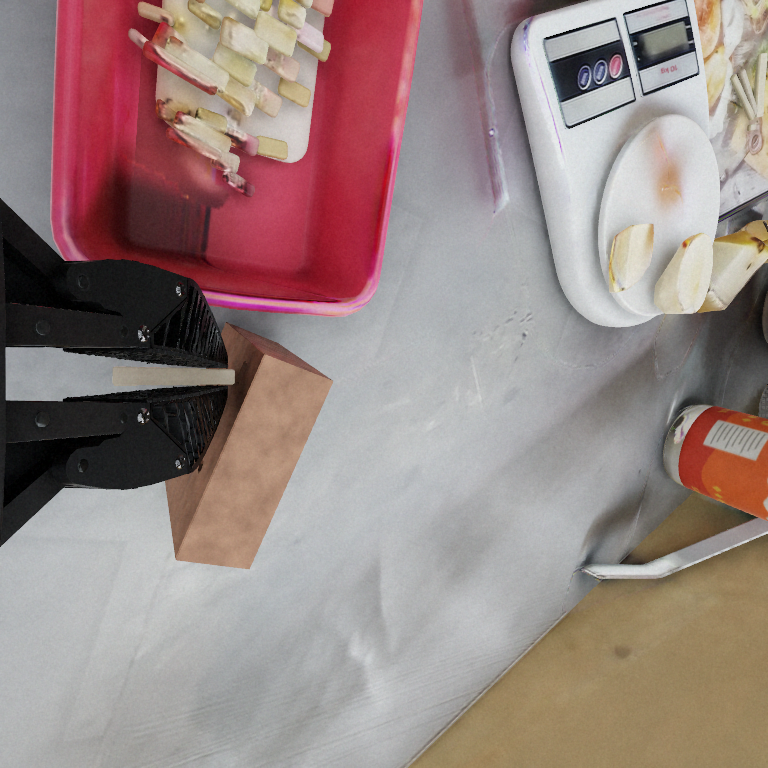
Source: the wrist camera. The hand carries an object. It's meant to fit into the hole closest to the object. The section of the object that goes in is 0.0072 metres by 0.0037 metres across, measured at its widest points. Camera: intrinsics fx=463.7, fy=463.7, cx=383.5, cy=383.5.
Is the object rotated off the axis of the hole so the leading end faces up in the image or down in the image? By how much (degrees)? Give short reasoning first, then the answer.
Leading end at (234, 376)
30 mm back along its center line: (158, 376)
If it were straight, that would be at (163, 352)
The difference has a component of 24.3 px down in the image
At about 2.49 px/mm, that's 24.3 / 2.49 = 9.8 mm
Its back end leans asin(9.8 / 30) = 19° that way, so its leading end points up in the image
Answer: 19 degrees up

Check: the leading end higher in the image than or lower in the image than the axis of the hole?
lower
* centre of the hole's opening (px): (241, 372)
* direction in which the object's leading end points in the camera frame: [0.84, 0.00, 0.55]
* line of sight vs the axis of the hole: 75 degrees
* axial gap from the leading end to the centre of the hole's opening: 0.8 mm
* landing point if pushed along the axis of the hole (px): (235, 377)
